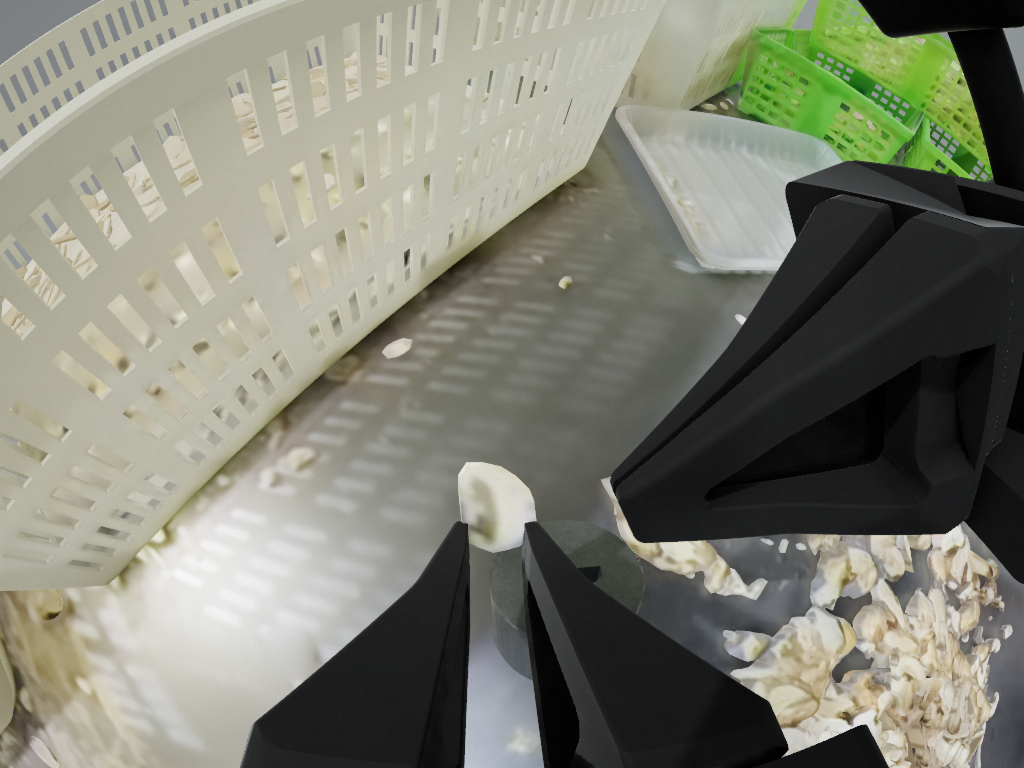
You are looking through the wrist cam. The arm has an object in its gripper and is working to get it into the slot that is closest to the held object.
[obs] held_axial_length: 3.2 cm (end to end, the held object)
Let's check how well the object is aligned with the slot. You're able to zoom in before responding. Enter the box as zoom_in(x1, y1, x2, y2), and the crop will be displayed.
zoom_in(330, 410, 660, 740)
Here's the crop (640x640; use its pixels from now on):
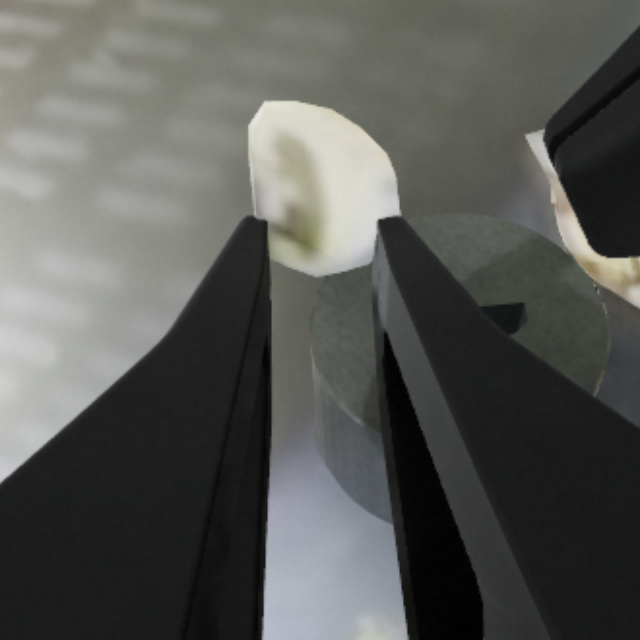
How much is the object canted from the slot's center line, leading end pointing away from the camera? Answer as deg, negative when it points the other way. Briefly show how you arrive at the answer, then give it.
Leading end at [339, 269]
30 mm back along its center line: [301, 110]
If it were straight, that would be at [333, 102]
The difference has a component of 8.3 px toward the camera
At about 6.33 px/mm, that's 8.3 / 6.33 = 1.3 mm
Its rear end leans asin(1.3 / 30) = 2° that way, so its leading end points away from the camera
=> 2
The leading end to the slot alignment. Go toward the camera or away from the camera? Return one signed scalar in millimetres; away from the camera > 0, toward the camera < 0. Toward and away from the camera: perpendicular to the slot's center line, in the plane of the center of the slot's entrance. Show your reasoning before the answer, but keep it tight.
Leading end at [339, 269], slot at [461, 323]
Gap along the axis ≈ 29.6 mm
Pushed straight in, it lands at [342, 381]
Its miss has a component of 64.4 px toward the camera
Scale that way ≈ 5.2 px/mm
Offset = 64.4 / 5.2 = 12.4 mm
=> 12.4
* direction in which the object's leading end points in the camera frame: [0.12, 0.82, 0.57]
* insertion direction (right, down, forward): [0.01, 0.84, 0.54]
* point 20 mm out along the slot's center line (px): [472, 249]
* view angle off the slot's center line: 34 degrees
